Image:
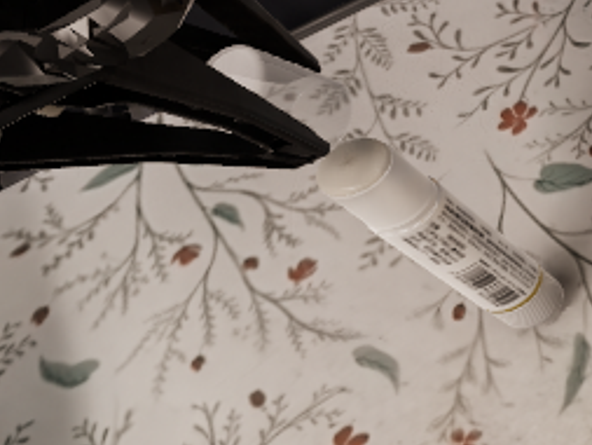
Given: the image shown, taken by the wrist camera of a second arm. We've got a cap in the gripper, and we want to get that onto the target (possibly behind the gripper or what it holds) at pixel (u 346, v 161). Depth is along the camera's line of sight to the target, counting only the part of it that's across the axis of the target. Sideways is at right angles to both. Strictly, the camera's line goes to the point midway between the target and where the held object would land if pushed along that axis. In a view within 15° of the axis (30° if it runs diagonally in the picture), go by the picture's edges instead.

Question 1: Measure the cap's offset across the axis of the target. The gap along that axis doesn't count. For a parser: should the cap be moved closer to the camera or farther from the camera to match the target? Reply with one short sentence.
It should be moved closer to the camera.

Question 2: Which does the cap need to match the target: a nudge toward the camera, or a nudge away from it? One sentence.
It needs a nudge toward the camera.

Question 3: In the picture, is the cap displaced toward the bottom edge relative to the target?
No

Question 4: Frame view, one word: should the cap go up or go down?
down

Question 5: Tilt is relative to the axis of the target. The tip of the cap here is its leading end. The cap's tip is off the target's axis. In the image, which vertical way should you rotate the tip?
Down

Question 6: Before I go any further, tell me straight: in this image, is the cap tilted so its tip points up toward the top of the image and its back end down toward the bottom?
Yes

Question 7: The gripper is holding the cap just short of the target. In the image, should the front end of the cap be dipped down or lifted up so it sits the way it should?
down
